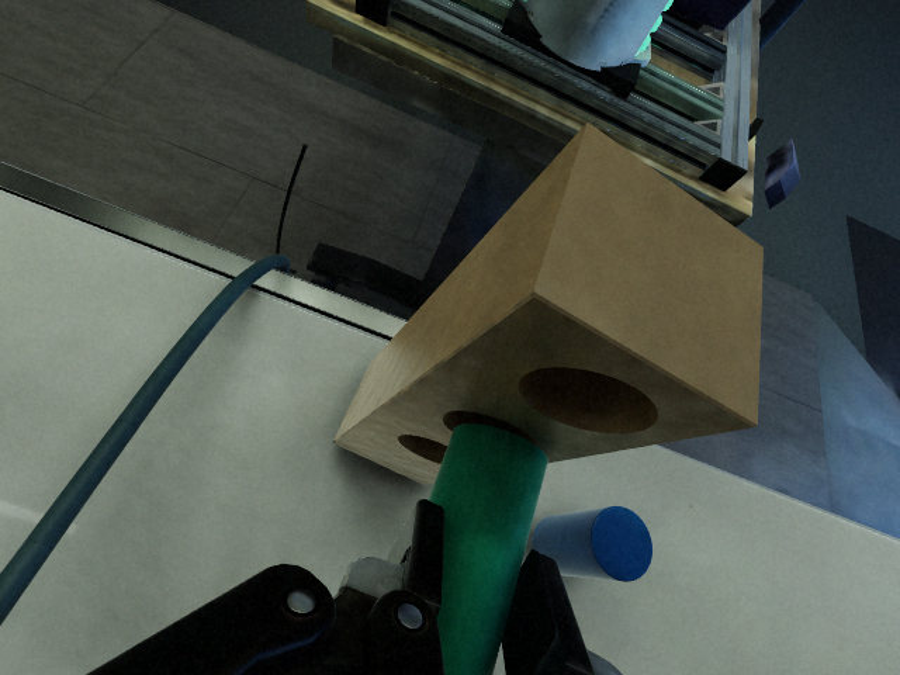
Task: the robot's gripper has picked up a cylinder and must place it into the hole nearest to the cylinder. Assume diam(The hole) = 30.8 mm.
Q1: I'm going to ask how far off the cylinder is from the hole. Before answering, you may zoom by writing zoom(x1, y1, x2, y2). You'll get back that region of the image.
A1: zoom(340, 350, 640, 650)
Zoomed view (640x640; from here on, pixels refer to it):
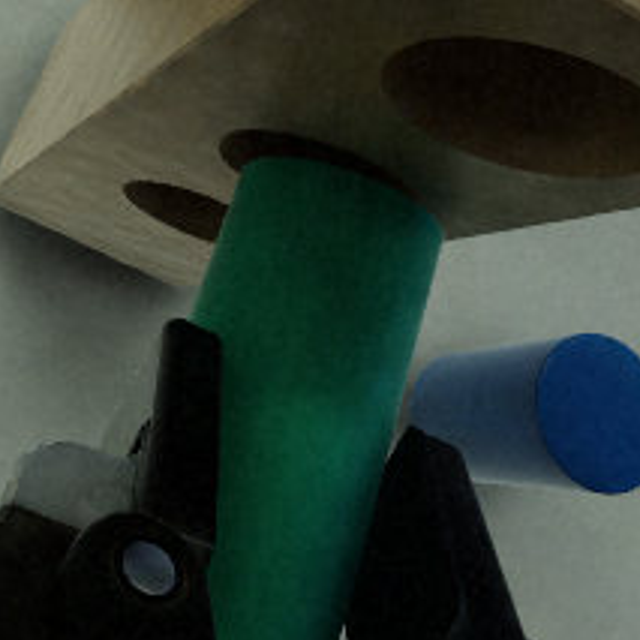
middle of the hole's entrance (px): (317, 179)
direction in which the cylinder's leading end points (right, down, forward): [0.34, -0.82, 0.46]
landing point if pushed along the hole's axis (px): (346, 185)

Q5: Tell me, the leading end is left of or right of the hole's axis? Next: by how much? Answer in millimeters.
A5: right, 4.2 mm

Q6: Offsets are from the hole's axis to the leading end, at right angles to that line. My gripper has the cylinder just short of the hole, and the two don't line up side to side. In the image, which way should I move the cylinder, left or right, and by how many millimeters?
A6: Left, 4.2 mm
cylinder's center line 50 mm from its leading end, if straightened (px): (223, 591)
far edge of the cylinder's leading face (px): (331, 229)
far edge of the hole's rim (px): (309, 210)
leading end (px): (341, 202)
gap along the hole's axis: 2.6 mm
